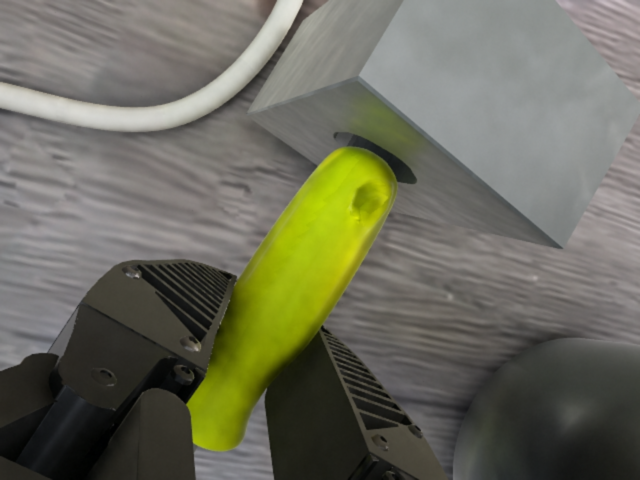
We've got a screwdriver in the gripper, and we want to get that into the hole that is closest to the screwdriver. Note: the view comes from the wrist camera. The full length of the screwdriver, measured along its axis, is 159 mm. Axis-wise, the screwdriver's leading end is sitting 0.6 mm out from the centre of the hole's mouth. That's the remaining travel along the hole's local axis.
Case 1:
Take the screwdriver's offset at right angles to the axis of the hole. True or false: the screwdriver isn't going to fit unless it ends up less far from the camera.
False

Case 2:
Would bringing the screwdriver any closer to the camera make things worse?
Yes

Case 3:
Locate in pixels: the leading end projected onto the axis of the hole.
(373, 160)

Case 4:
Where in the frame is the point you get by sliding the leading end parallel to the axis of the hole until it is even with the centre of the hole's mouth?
(376, 155)

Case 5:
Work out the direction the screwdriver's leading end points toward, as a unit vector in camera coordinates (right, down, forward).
[0.55, -0.84, -0.05]

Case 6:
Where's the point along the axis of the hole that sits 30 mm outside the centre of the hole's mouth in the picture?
(320, 250)

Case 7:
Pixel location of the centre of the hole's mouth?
(374, 158)

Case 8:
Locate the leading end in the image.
(375, 156)

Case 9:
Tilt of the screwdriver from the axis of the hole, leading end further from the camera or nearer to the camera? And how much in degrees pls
5° nearer

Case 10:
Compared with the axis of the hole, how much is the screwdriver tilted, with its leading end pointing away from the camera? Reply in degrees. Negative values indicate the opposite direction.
-5

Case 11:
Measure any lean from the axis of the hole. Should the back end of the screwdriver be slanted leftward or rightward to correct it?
It should be slanted rightward.

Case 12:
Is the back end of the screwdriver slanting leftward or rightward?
It slants leftward.

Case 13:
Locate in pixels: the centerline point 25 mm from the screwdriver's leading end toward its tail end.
(325, 233)
